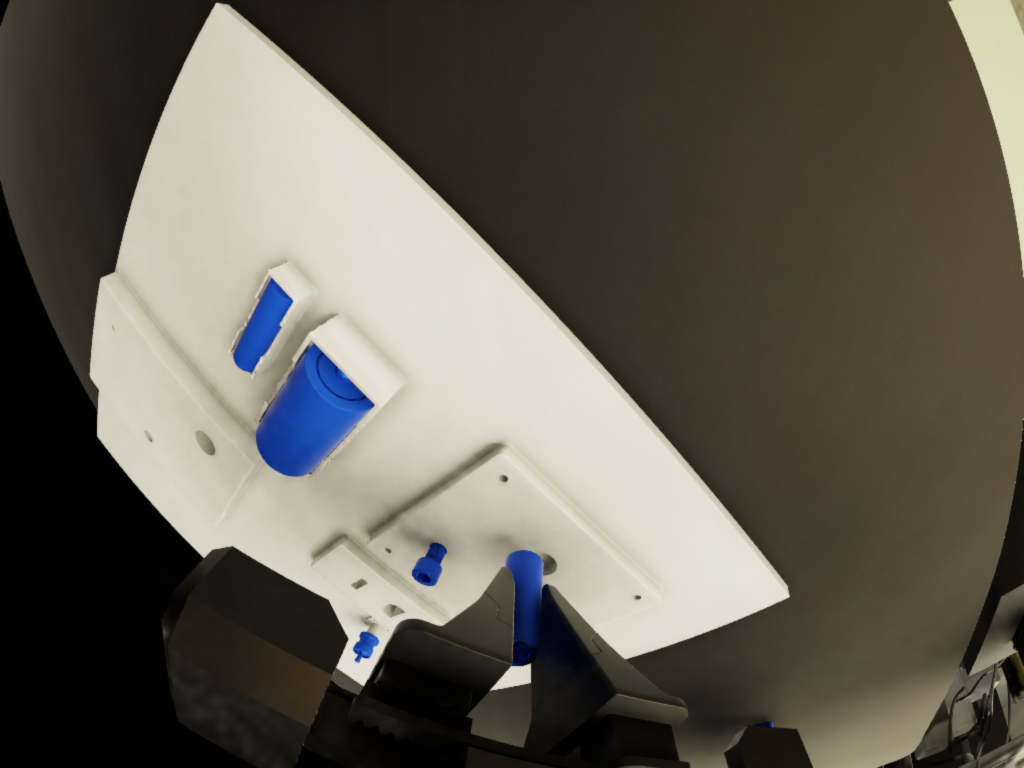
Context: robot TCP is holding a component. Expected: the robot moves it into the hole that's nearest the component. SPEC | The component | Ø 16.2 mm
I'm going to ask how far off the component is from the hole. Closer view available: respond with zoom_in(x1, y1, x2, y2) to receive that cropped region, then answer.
zoom_in(360, 440, 620, 700)
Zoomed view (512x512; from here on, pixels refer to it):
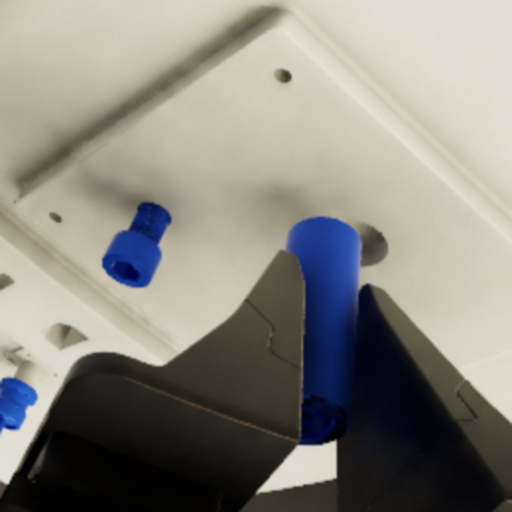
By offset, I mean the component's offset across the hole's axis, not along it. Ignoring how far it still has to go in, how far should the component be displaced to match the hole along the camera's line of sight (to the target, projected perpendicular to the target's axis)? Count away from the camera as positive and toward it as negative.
+12 mm
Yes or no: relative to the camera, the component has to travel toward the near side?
No
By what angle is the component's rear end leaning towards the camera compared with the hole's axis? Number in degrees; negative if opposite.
8
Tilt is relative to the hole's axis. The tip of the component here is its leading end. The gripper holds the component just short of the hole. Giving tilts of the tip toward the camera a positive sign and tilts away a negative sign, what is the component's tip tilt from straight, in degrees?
-8°
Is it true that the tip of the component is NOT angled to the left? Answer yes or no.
no
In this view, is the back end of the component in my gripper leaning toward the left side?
No
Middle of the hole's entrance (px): (351, 243)
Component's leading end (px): (323, 242)
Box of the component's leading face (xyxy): [286, 215, 361, 268]
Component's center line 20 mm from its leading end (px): (316, 309)
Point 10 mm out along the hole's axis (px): (342, 276)
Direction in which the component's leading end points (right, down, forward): [0.09, -0.36, 0.93]
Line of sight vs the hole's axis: 51°
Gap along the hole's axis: 12 mm
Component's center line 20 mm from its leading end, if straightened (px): (301, 314)
